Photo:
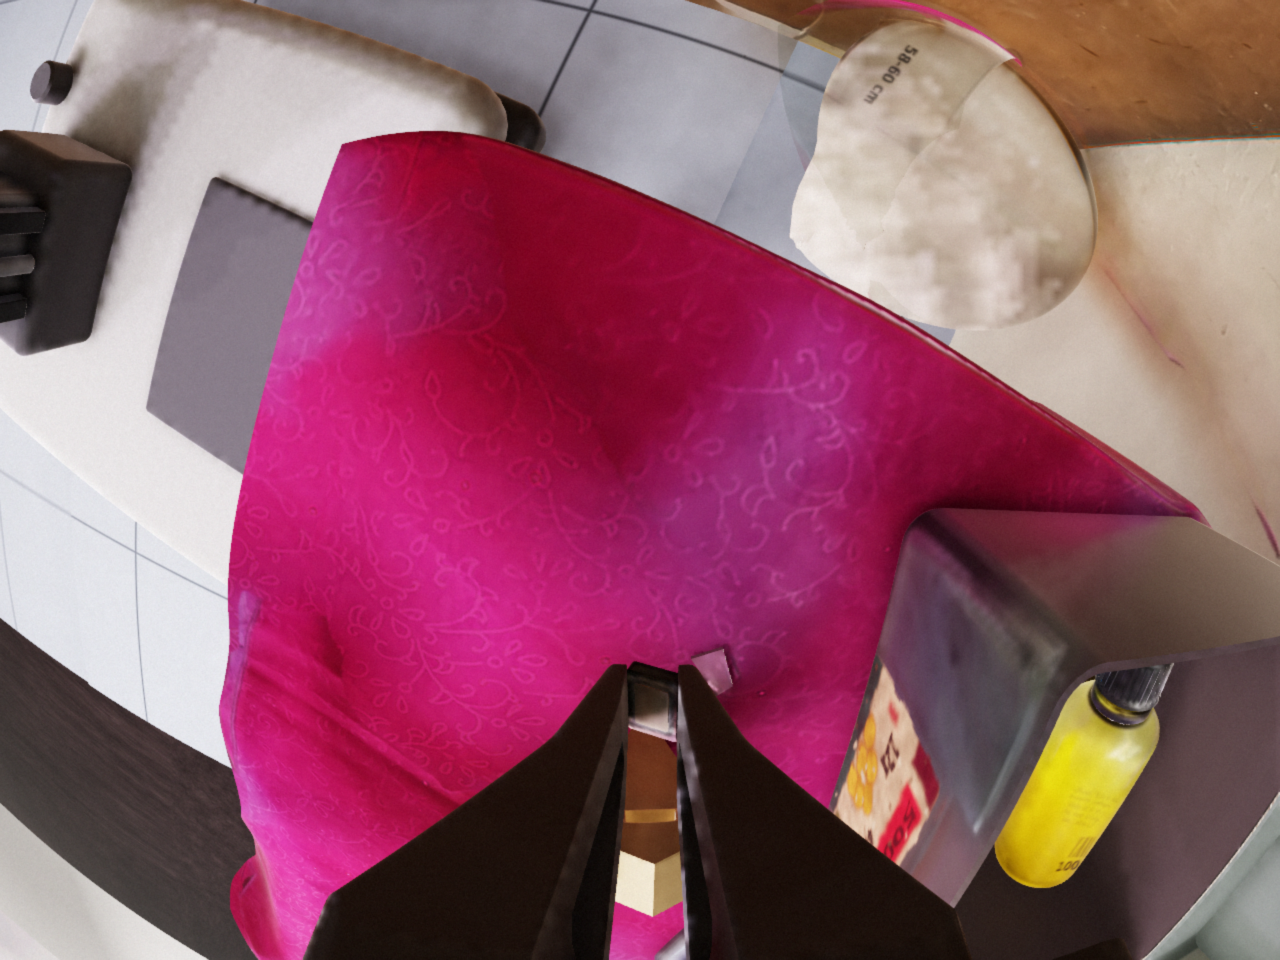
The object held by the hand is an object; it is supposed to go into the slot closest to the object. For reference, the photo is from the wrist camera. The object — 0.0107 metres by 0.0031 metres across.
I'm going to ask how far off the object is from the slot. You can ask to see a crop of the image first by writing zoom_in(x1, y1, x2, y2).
zoom_in(540, 620, 840, 920)
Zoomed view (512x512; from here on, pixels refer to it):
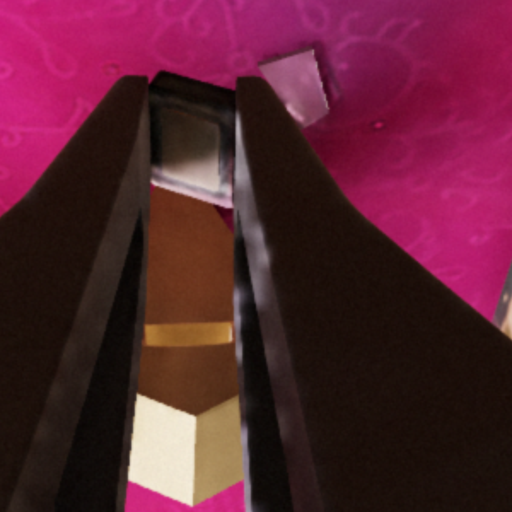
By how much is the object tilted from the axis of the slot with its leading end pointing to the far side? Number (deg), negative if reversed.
+4
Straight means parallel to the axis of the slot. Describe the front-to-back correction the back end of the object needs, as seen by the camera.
Leaning away from the camera
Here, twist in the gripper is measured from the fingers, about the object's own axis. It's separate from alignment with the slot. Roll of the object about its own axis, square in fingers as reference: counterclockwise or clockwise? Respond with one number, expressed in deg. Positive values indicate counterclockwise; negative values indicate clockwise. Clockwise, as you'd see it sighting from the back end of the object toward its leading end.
-23
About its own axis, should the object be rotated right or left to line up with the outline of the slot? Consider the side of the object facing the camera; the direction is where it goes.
Right
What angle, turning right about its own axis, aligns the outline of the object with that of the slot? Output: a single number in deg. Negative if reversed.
+28
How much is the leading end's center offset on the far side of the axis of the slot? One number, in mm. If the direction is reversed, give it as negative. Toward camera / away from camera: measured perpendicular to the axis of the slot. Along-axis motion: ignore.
-1.8
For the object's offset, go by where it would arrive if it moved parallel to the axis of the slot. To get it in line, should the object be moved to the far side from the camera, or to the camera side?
To the far side from the camera, 1.8 mm.
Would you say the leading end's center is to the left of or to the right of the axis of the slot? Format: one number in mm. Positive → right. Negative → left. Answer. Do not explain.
+0.5
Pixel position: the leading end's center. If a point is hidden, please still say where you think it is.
(195, 190)
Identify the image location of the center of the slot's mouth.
(188, 334)
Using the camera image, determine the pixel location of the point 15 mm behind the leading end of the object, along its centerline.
(195, 94)
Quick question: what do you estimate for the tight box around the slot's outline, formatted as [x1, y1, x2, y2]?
[145, 322, 232, 345]
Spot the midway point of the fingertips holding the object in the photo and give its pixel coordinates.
(192, 117)
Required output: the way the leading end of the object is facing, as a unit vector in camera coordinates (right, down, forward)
[0.01, 0.92, 0.39]
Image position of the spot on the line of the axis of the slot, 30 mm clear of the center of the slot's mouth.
(192, 170)
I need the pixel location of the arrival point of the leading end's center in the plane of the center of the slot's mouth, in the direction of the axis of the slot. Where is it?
(192, 344)
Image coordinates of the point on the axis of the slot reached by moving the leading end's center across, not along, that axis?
(191, 179)
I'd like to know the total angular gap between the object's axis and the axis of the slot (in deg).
4 degrees
